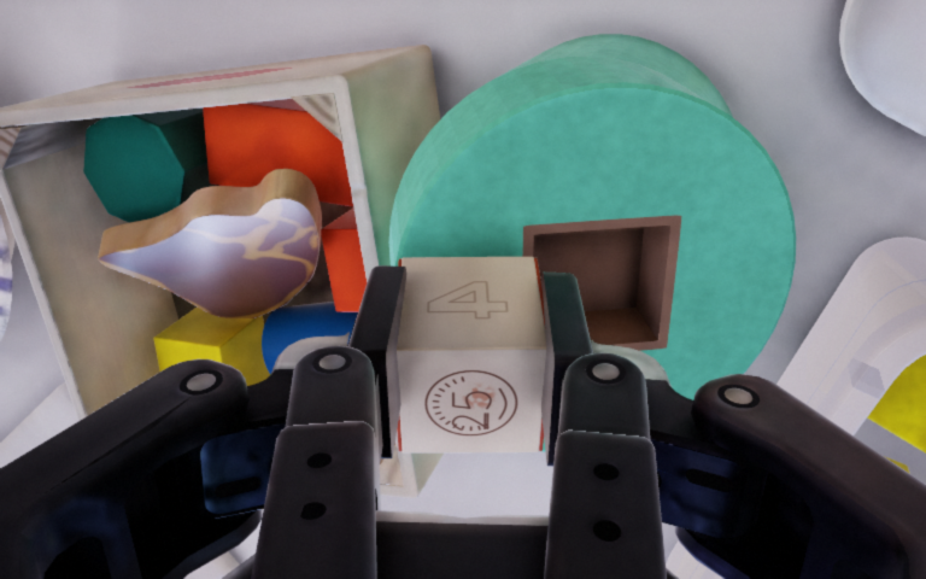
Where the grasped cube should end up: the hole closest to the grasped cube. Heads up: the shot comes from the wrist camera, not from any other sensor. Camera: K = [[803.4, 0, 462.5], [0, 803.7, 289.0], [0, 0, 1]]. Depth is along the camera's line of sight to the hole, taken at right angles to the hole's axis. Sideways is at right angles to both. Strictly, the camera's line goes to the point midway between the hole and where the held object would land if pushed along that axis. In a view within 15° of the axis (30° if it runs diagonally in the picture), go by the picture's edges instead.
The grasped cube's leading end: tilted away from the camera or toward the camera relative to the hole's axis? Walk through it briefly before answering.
Leading end at [467, 308]
20 mm back along its center line: [468, 370]
If it were straight, that would be at [479, 355]
The difference has a component of 10.7 px away from the camera
At about 4.22 px/mm, that's 10.7 / 4.22 = 2.5 mm
Its tail end leans asin(2.5 / 20) = 7° that way, so its leading end points toward the camera
So: Toward
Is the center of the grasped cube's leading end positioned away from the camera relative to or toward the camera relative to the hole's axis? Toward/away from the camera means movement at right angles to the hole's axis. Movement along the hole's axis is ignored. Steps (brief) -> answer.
Leading end at [467, 308], hole at [598, 290]
Gap along the axis ≈ 9.0 mm
Pushed straight in, it lands at [463, 290]
Its miss has a component of 52.2 px toward the camera
Scale that way ≈ 3.72 px/mm
Offset = 52.2 / 3.72 = 14.0 mm
So: Toward
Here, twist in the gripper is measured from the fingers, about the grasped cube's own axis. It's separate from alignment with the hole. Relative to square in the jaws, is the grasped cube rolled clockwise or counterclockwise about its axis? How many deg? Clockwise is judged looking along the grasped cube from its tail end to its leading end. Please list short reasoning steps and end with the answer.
Across its leading end, its midline runs from [401, 309] to [533, 308]
Square in the fingers, that would run from [401, 308] to [533, 308]
So it's rolled about 1° counterclockwise
So: Counterclockwise, 1 degree
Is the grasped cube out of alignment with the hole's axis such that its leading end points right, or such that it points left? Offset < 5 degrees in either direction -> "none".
Right
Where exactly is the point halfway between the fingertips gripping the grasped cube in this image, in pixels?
[471, 309]
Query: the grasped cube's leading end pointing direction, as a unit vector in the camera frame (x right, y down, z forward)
[0.00, -0.60, 0.80]
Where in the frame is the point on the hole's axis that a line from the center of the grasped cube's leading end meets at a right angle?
[609, 307]
